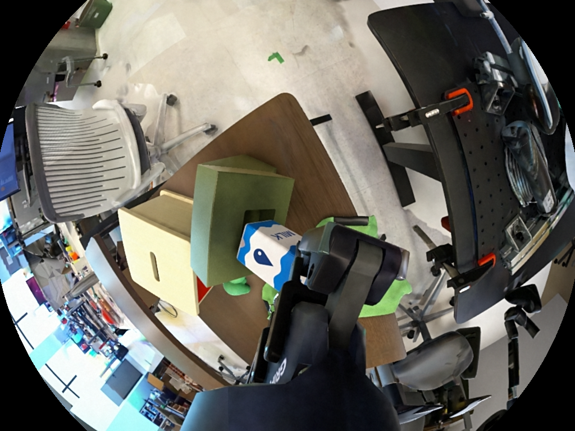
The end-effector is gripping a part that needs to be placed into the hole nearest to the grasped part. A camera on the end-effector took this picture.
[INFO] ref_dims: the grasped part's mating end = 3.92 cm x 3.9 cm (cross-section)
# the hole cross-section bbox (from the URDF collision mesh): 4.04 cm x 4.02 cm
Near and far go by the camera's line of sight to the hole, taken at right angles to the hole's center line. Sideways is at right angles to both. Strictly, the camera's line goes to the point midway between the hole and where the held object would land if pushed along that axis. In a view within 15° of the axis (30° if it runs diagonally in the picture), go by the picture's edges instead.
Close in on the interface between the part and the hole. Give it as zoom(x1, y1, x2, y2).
zoom(170, 170, 290, 290)
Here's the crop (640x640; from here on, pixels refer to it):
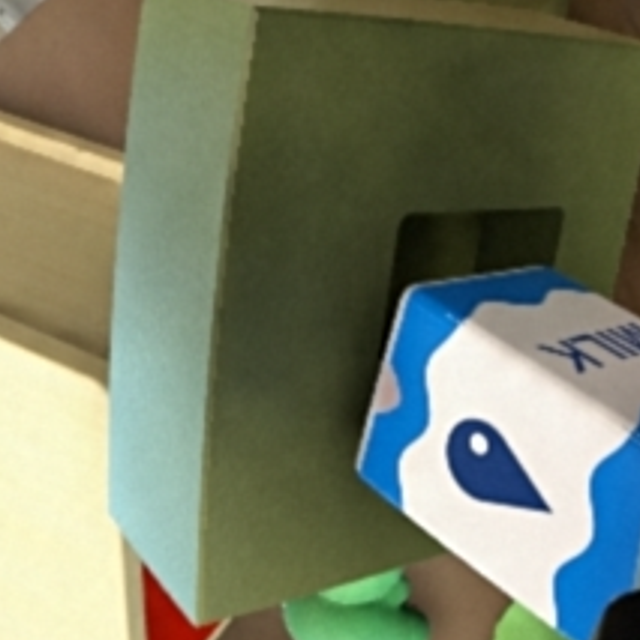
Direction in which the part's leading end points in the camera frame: [-0.78, -0.41, 0.47]
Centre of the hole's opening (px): (470, 311)
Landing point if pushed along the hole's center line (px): (430, 355)
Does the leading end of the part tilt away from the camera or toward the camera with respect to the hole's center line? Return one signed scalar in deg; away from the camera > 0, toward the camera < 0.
-10
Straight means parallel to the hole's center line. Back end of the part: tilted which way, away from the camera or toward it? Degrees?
Away from the camera, 10°
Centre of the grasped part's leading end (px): (445, 364)
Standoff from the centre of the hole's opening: 4 mm
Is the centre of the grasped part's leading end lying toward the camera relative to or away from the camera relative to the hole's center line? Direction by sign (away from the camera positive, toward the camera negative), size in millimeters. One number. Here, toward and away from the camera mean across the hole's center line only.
-3
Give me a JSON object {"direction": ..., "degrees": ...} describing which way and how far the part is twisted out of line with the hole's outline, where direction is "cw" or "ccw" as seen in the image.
{"direction": "cw", "degrees": 2}
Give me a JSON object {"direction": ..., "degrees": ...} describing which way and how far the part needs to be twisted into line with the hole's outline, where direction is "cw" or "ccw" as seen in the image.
{"direction": "ccw", "degrees": 2}
